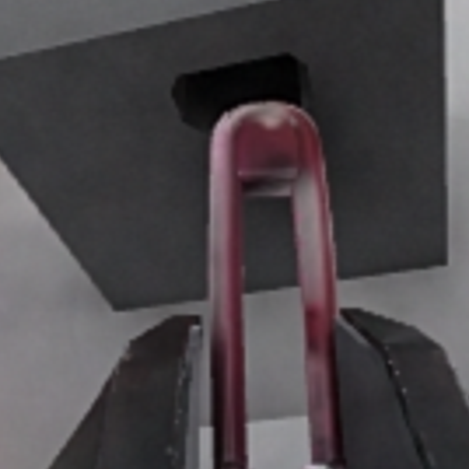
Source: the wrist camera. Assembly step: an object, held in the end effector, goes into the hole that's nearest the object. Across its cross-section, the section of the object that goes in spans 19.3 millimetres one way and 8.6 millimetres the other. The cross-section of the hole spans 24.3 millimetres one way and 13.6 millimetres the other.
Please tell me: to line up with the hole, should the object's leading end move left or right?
left
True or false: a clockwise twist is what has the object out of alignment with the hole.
True
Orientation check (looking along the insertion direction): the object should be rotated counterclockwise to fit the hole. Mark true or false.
True
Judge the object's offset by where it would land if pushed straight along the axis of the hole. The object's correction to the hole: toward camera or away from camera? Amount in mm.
Toward camera, 3 mm.
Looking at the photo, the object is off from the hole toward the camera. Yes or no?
No
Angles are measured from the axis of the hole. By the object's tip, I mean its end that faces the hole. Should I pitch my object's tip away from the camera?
Yes.
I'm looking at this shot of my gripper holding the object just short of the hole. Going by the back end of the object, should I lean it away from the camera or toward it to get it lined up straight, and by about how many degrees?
Toward the camera, 11°
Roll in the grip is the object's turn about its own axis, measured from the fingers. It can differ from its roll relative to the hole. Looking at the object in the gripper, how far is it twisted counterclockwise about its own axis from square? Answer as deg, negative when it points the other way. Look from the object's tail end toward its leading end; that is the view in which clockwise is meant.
1
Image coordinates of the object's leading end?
(265, 110)
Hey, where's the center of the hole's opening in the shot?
(242, 94)
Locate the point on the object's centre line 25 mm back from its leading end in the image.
(269, 234)
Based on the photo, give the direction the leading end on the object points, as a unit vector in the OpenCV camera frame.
[-0.02, -0.91, 0.41]
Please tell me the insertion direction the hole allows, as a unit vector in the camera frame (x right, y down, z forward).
[-0.01, -0.82, 0.58]
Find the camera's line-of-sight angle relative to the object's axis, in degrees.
53
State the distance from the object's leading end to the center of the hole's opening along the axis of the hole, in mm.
1
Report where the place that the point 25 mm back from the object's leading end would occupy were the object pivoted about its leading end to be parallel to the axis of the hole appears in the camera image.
(268, 217)
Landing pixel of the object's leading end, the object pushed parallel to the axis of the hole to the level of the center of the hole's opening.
(264, 105)
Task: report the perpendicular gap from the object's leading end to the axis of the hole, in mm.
5
